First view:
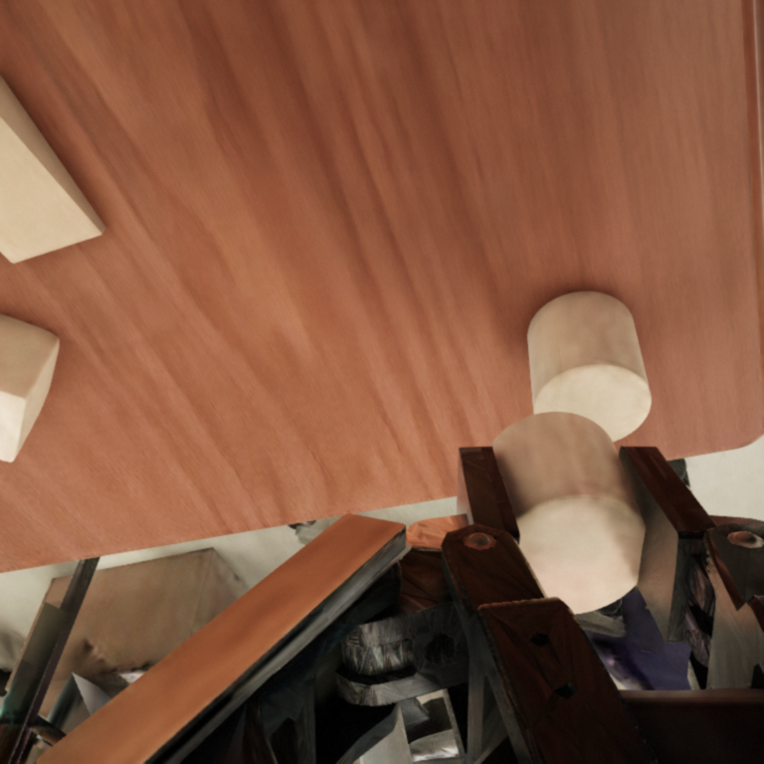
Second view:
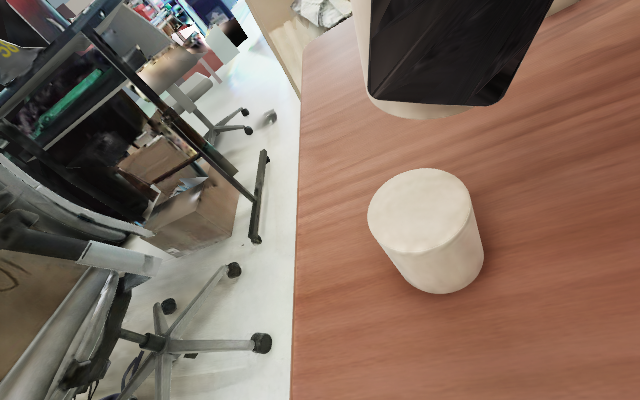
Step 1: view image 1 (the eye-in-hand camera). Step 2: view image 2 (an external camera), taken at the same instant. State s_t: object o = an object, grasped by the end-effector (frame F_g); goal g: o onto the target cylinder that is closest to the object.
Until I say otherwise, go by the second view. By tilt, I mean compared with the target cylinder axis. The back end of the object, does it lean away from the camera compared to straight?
No

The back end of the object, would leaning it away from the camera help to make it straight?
Yes

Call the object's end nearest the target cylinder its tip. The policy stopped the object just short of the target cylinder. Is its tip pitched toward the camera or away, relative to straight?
Its tip is pitched away from the camera.

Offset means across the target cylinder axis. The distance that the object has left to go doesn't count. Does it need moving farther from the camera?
No.

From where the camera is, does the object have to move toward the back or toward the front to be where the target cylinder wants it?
front

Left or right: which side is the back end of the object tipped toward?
Right

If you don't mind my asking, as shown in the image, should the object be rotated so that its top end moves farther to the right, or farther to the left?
Its top end should move 12° farther to the left.

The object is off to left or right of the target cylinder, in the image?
Right

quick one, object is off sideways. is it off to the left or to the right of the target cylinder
to the right

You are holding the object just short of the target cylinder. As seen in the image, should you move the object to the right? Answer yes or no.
No
